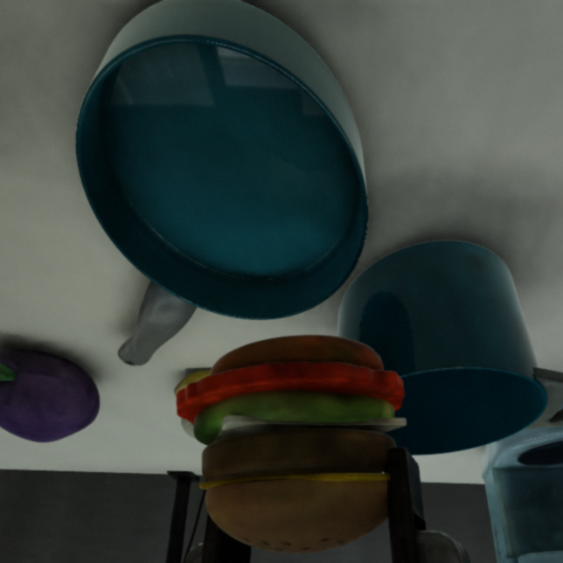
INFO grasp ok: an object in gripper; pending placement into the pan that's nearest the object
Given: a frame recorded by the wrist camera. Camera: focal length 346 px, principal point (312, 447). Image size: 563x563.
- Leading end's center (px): (296, 370)
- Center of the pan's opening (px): (233, 227)
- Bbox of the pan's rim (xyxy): [81, 40, 362, 317]
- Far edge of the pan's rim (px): (235, 316)
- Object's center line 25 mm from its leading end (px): (301, 435)
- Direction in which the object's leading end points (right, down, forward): [-0.07, -0.99, 0.14]
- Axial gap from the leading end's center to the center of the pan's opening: 65.5 mm
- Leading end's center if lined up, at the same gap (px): (216, 358)
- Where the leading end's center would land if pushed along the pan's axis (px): (301, 242)
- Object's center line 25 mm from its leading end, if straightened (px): (294, 431)
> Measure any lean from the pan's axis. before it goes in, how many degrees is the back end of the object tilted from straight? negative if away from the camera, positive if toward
-11°
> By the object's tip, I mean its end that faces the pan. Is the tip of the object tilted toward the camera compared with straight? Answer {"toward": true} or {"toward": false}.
{"toward": true}
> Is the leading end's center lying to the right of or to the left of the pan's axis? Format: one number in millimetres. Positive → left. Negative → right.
-29.6
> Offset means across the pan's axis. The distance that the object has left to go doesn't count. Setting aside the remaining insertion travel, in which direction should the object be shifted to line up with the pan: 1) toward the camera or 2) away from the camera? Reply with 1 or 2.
1
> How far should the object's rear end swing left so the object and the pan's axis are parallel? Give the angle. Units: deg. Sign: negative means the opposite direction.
7
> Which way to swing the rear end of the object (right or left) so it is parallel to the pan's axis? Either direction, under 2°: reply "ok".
Left
